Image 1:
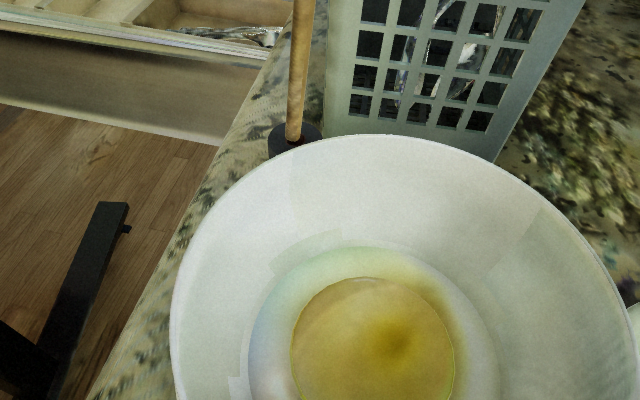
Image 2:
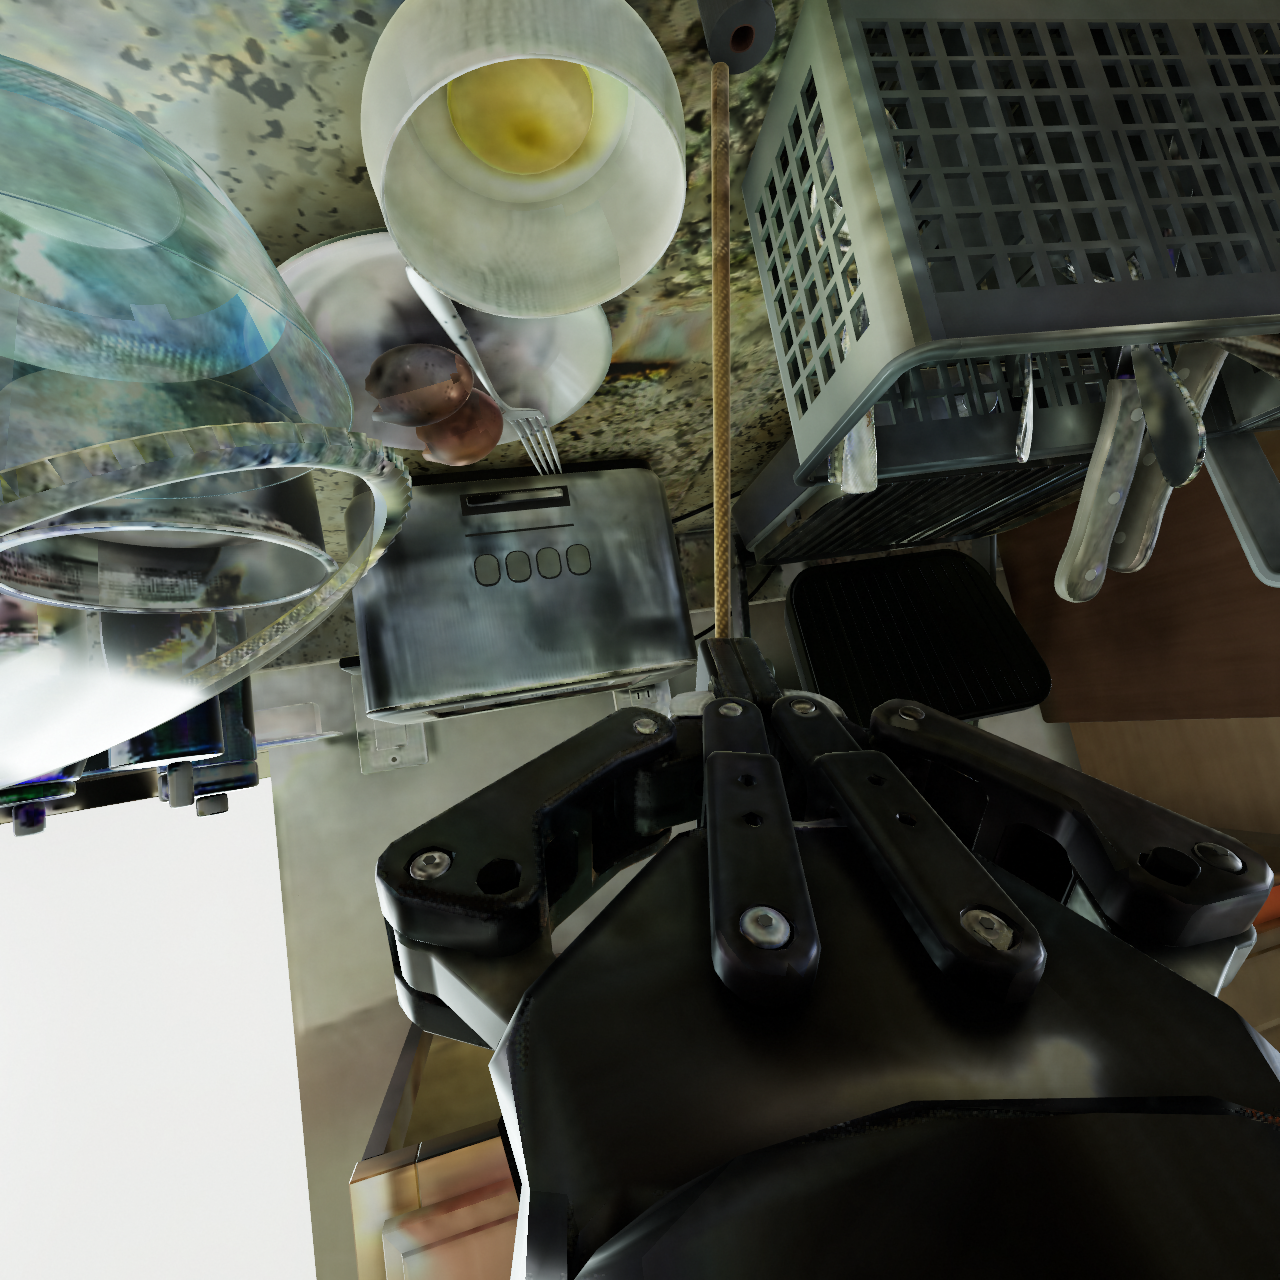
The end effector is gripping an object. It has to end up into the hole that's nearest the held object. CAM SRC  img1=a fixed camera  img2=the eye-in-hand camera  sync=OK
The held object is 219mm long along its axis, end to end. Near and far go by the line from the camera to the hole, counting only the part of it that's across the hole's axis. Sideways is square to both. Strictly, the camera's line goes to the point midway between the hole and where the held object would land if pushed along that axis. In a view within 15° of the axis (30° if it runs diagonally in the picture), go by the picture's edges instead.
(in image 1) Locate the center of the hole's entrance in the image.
(295, 139)
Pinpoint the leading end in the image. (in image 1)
(292, 136)
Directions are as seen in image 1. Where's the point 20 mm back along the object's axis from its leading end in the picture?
(296, 96)
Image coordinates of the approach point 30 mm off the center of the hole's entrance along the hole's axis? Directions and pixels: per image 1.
(295, 70)
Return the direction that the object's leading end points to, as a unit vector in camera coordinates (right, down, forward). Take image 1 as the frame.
[-0.11, 0.46, 0.88]
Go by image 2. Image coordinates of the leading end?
(720, 68)
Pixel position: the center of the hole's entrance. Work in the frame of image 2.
(742, 38)
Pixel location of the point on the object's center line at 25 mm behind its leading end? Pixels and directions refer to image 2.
(720, 146)
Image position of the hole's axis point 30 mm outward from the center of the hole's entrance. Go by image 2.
(762, 122)
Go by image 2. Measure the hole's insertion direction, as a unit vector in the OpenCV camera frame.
[-0.18, -0.97, 0.14]
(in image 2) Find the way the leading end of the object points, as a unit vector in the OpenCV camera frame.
[0.00, -1.00, 0.07]
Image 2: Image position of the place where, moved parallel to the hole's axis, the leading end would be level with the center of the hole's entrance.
(713, 41)
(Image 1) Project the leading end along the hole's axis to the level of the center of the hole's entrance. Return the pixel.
(292, 156)
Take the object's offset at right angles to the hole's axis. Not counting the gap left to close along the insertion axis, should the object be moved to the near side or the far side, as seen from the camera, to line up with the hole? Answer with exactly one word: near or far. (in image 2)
far
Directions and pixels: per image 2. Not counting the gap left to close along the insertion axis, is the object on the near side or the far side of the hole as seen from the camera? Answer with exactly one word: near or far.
near
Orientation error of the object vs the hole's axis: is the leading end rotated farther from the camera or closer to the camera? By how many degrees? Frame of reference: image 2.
0°
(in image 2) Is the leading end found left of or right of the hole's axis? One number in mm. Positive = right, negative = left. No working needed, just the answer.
-8.2
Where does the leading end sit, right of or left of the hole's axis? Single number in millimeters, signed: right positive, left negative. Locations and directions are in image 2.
-8.2
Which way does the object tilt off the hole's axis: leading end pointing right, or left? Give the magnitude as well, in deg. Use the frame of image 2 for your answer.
11° right
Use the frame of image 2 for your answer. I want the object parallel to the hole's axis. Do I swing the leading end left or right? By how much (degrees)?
11° left
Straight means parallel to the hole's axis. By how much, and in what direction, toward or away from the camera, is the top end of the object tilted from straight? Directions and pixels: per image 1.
11° toward the camera
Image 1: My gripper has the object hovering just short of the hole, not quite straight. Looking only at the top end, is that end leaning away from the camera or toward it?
Toward the camera.
